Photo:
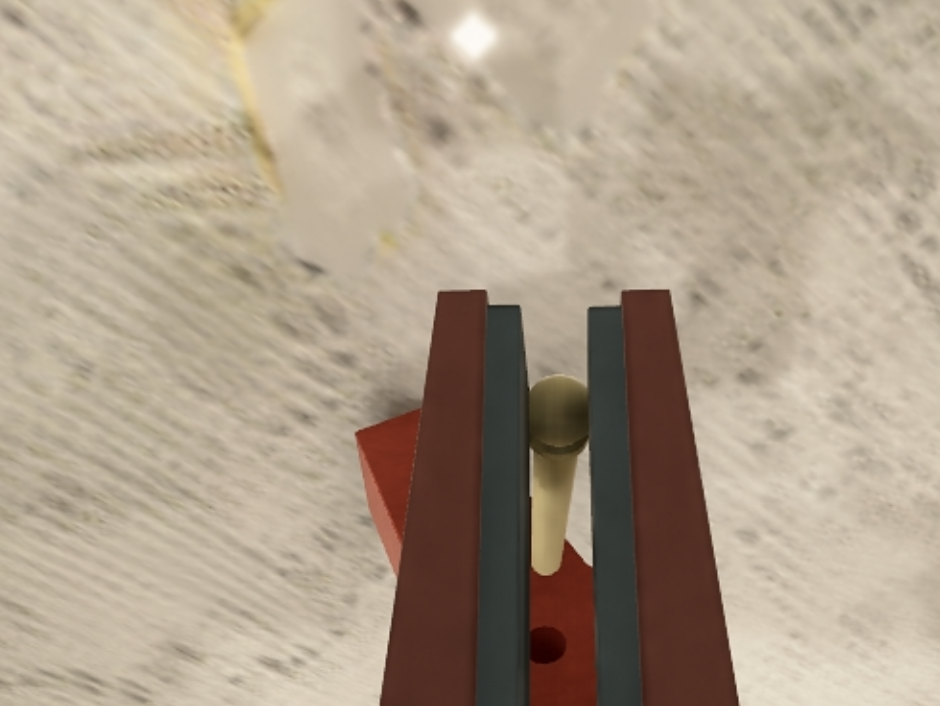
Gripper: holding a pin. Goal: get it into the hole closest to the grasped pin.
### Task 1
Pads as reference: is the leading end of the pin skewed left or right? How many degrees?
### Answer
left, 5°
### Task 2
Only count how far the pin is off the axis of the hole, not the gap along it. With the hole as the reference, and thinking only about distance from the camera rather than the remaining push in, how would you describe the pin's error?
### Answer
Further from the camera than the target
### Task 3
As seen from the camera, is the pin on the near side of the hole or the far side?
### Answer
far
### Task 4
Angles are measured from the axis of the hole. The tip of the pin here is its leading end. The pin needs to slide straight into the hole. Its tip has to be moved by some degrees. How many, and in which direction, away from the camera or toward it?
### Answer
5 degrees, toward the camera.
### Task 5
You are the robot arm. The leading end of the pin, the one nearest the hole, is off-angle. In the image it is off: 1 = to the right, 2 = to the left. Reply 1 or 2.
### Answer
2
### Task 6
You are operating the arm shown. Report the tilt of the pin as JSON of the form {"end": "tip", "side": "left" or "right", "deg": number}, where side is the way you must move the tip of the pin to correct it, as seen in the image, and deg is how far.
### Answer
{"end": "tip", "side": "right", "deg": 5}
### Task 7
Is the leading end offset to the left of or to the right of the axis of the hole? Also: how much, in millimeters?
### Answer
right, 1 mm
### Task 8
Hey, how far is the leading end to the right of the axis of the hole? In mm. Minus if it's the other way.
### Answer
1
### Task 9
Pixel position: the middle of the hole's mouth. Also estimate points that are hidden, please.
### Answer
(544, 644)
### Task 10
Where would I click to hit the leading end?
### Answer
(545, 567)
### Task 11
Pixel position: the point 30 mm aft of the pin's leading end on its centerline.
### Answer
(560, 388)
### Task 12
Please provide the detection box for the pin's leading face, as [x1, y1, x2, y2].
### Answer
[530, 554, 560, 579]
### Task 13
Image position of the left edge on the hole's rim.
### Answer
(522, 646)
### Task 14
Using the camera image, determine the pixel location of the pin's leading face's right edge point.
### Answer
(560, 566)
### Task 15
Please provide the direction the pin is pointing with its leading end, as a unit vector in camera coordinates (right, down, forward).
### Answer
[-0.07, 0.76, 0.65]
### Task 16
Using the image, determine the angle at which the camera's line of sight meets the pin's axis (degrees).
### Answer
35°
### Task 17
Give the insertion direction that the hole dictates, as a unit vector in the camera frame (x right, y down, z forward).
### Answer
[0.02, 0.80, 0.59]
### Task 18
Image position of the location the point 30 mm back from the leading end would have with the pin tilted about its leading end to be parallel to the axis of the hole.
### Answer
(535, 373)
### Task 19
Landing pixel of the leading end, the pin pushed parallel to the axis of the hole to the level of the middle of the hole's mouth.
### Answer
(547, 605)
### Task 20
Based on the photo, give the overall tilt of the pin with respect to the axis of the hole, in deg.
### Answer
6°
